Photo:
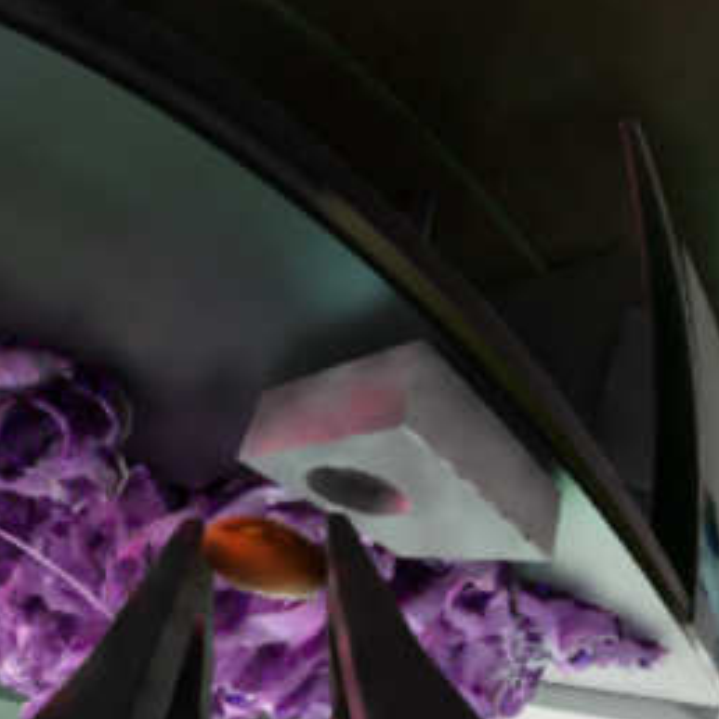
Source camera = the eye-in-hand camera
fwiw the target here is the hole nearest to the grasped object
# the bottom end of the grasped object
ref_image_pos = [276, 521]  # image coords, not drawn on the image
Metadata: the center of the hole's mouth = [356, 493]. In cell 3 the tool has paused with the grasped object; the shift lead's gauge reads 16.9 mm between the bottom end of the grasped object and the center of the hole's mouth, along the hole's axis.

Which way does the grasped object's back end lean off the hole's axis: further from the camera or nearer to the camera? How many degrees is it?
Nearer, 1 degree

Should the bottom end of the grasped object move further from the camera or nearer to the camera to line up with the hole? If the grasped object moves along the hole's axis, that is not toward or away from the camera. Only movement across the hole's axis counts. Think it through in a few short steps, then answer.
Leading end at [276, 521], hole at [356, 493]
Gap along the axis ≈ 16.9 mm
Pushed straight in, it lands at [305, 430]
Its miss has a component of 44.7 px nearer to the camera
Scale that way ≈ 2.03 px/mm
Offset = 44.7 / 2.03 = 22.0 mm
=> Further

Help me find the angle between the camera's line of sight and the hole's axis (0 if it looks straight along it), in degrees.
69 degrees

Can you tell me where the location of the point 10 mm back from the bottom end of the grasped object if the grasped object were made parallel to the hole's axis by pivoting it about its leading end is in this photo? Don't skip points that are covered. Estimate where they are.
[257, 579]

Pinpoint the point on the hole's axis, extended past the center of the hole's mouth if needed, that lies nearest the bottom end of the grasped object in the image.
[334, 569]
